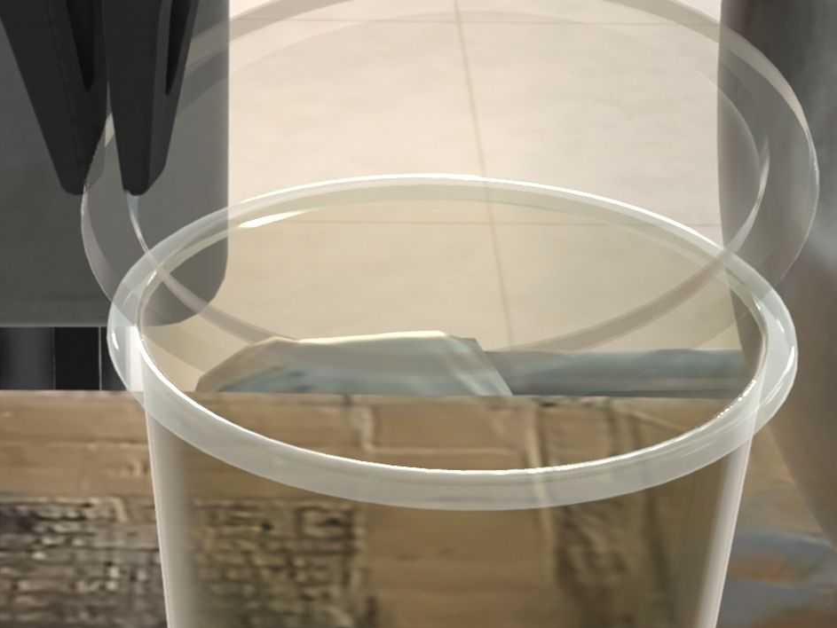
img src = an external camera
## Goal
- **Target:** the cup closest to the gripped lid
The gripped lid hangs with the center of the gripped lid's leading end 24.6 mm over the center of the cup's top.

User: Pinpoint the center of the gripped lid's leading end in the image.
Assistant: (447, 182)
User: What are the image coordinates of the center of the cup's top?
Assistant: (453, 313)
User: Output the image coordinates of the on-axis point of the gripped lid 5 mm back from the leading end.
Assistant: (445, 155)
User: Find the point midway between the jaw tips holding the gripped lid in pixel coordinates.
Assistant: (113, 186)
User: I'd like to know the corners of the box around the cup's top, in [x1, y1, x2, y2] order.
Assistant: [107, 173, 796, 483]
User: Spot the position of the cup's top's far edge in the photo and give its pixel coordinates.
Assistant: (458, 172)
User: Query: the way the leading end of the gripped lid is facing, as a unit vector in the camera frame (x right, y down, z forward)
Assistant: [0.07, 0.78, 0.62]
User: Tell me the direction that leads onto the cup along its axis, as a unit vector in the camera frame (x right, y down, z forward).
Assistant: [-0.03, 0.89, 0.46]
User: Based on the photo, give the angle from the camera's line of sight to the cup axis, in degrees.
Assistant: 63°
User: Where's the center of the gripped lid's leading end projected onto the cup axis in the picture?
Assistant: (459, 171)
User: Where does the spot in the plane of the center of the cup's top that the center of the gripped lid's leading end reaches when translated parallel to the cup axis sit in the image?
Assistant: (441, 324)
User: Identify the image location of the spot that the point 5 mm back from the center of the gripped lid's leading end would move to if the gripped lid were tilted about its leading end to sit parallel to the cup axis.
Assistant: (448, 152)
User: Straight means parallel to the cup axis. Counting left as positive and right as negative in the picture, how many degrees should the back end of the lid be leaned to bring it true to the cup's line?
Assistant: -5°
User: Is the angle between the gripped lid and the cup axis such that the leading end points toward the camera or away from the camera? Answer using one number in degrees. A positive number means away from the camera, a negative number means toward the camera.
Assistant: 11
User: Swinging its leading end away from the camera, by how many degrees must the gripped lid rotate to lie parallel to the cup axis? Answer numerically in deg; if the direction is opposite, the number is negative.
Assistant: -11
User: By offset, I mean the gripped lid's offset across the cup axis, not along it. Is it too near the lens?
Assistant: Yes
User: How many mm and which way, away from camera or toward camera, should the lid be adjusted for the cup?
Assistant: 4.2 mm away from the camera.
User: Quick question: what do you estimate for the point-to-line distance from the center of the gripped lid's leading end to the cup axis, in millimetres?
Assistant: 4.5 mm
